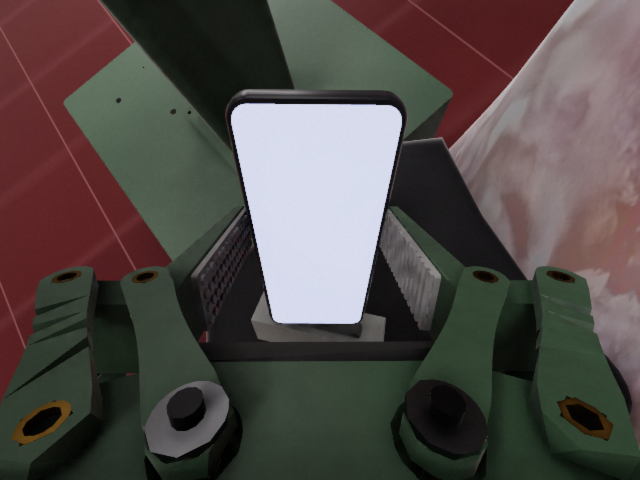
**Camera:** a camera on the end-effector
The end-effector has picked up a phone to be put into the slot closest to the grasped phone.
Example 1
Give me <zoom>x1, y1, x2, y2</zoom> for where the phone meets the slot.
<zoom>160, 0, 540, 380</zoom>
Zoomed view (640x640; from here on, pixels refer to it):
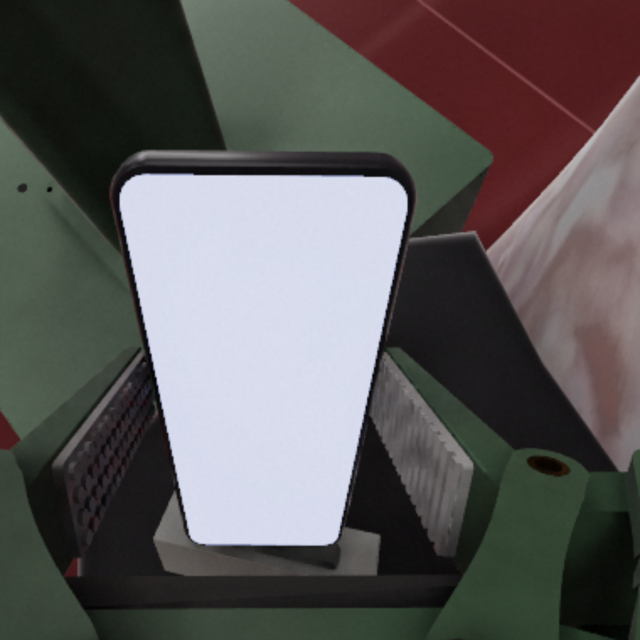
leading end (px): [264, 539]
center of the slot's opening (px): [262, 539]
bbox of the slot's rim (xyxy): [184, 510, 342, 571]
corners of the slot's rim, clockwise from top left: [193, 510], [342, 544], [338, 571], [184, 535]
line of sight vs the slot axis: 27 degrees
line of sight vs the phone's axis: 30 degrees
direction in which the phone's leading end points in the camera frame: [-0.01, 0.72, 0.70]
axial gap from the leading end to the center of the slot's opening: 8 mm
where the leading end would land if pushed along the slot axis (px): [264, 547]

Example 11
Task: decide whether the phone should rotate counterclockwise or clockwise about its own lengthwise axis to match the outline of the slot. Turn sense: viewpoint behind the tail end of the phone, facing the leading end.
clockwise

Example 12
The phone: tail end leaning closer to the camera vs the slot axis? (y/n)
no

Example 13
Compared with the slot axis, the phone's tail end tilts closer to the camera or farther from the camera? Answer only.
farther

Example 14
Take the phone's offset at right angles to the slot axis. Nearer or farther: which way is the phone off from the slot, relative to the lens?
Nearer
